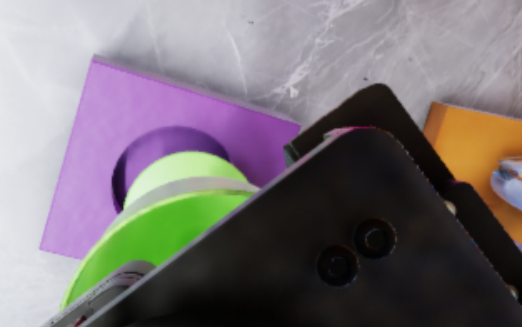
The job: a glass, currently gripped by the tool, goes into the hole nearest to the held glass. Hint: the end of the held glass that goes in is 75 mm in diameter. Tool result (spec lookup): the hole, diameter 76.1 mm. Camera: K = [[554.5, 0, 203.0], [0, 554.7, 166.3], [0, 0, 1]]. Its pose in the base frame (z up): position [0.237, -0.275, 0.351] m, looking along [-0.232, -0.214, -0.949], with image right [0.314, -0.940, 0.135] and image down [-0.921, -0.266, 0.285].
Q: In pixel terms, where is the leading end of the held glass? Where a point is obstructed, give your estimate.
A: (191, 219)
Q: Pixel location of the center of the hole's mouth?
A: (175, 187)
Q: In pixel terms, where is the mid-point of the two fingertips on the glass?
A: (214, 307)
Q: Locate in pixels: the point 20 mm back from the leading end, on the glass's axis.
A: (192, 226)
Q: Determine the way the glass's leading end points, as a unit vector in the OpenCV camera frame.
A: [-0.06, -0.11, 0.99]
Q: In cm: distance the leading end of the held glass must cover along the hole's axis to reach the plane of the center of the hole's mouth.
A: Can't tell exactly at this size: probably 1.50 to 5.00 cm. A closer look would help.
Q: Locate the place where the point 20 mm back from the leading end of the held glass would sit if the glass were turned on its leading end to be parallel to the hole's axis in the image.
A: (195, 233)
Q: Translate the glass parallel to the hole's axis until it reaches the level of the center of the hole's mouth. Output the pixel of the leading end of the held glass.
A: (185, 199)
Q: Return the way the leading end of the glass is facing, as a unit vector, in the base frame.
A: [-0.15, -0.12, -0.98]
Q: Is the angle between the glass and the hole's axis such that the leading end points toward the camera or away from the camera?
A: Away
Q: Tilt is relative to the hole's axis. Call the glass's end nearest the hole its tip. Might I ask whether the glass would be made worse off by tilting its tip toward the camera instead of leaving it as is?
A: No
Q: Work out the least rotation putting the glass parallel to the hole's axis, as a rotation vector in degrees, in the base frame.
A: [7, -9, 0]
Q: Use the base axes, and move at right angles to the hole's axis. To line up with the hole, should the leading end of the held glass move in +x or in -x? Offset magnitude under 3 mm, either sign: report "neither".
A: +x
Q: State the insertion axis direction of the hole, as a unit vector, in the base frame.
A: [0.00, 0.00, -1.00]
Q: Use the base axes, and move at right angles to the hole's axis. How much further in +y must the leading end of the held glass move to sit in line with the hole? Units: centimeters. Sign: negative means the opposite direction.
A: +0.81
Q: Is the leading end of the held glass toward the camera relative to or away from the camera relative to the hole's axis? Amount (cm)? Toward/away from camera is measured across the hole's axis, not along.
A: Away, 0.88 cm
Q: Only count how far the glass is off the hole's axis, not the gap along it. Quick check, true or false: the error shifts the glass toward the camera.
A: False
